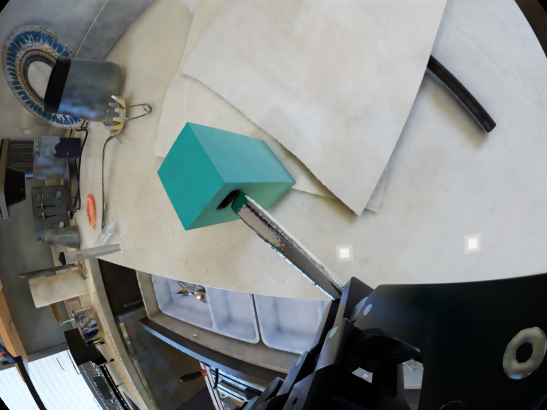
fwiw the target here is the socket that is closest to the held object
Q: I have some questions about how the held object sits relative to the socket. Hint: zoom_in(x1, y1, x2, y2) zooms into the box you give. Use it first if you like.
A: zoom_in(180, 150, 300, 270)
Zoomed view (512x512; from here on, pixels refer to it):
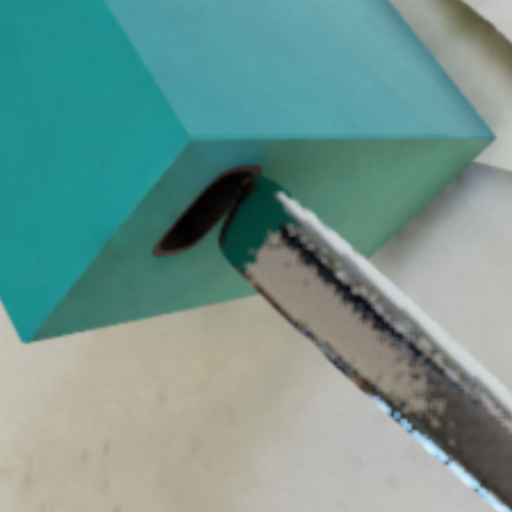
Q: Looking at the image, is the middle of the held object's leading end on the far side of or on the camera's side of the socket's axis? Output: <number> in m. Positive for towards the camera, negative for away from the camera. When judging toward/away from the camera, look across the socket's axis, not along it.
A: 0.000
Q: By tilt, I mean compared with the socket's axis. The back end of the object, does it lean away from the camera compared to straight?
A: No
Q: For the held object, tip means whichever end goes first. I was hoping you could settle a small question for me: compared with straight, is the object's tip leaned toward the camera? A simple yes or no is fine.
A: No
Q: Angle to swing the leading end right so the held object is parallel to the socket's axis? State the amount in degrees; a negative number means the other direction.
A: 11
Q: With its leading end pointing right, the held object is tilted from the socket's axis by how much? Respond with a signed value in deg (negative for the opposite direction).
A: -11
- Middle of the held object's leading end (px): (235, 206)
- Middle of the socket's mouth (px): (206, 212)
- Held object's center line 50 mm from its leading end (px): (468, 422)
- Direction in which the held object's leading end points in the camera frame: [-0.67, -0.56, 0.48]
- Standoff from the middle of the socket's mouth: 0.002 m
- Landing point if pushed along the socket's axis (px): (229, 196)
